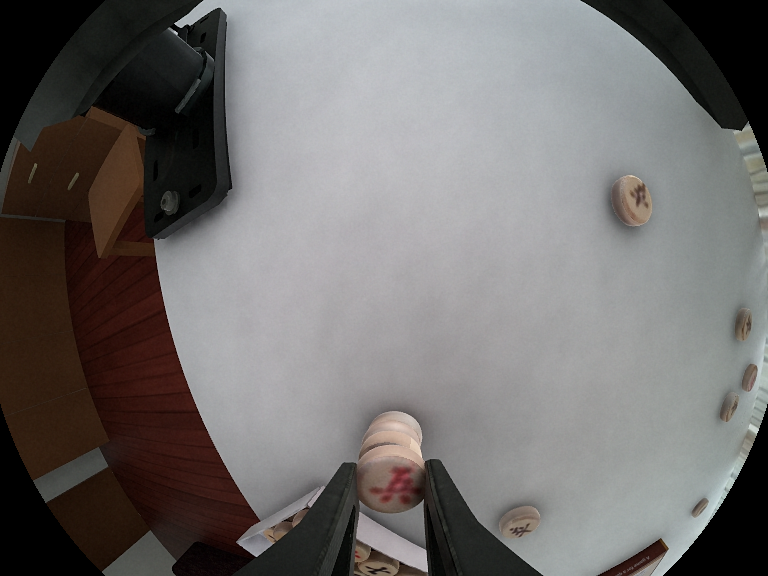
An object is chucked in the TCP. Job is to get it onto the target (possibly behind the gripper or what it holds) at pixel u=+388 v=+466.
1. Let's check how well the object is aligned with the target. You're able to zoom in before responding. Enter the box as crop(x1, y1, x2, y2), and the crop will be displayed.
crop(310, 380, 450, 520)
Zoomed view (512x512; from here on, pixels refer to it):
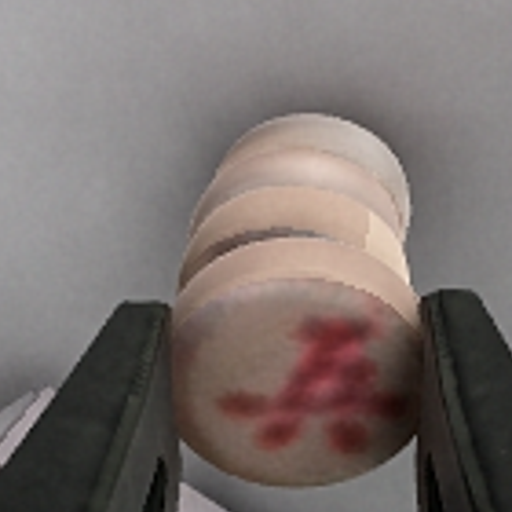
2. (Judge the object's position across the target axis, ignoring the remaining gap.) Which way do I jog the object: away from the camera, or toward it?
away
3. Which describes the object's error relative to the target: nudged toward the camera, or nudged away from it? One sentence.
It's nudged toward the camera.
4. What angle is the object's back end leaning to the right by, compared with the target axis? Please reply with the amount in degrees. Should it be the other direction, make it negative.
4
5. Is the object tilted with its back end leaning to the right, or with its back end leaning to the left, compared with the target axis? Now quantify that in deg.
4 degrees right
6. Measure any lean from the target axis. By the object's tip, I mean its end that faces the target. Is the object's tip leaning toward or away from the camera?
It's leaning away from the camera.
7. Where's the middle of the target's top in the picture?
(288, 317)
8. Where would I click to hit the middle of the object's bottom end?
(297, 342)
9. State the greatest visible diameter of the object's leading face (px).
260
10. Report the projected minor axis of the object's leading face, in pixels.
208
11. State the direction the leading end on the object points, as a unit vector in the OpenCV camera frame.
[0.04, 0.14, 0.99]
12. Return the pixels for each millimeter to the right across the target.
9.0
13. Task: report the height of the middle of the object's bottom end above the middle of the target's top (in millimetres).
11
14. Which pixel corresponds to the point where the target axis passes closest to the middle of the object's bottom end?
(275, 378)
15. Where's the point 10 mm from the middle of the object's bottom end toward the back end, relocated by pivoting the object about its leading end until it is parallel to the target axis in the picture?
(285, 407)
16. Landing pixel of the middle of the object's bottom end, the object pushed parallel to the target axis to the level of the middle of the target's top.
(309, 281)
